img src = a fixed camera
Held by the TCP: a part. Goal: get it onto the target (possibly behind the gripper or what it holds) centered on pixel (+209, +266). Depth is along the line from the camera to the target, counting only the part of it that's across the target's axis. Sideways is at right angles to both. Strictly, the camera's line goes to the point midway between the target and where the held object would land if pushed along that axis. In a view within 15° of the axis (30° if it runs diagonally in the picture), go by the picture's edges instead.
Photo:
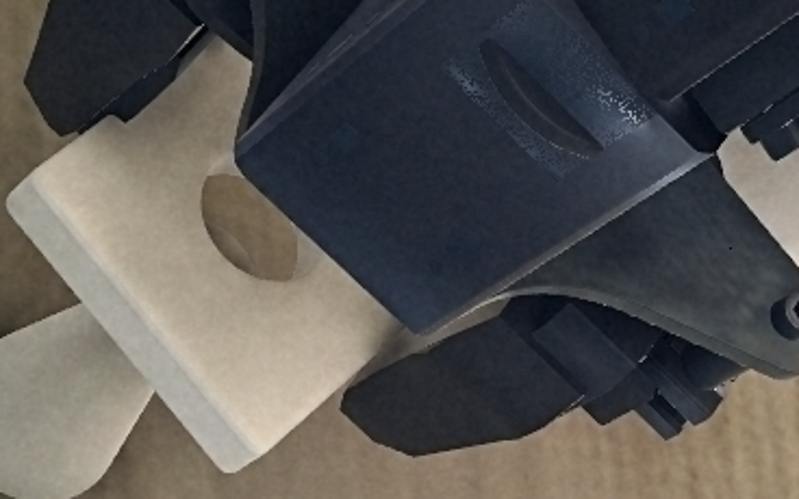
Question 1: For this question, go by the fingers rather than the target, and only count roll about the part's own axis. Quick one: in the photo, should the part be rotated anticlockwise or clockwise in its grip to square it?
It should be rotated anticlockwise in its grip.

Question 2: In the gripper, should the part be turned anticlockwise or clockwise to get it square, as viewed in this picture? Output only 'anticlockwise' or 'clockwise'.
anticlockwise

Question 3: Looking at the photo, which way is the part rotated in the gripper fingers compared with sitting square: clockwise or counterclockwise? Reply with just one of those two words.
clockwise

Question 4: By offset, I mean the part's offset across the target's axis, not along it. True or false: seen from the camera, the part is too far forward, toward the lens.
False
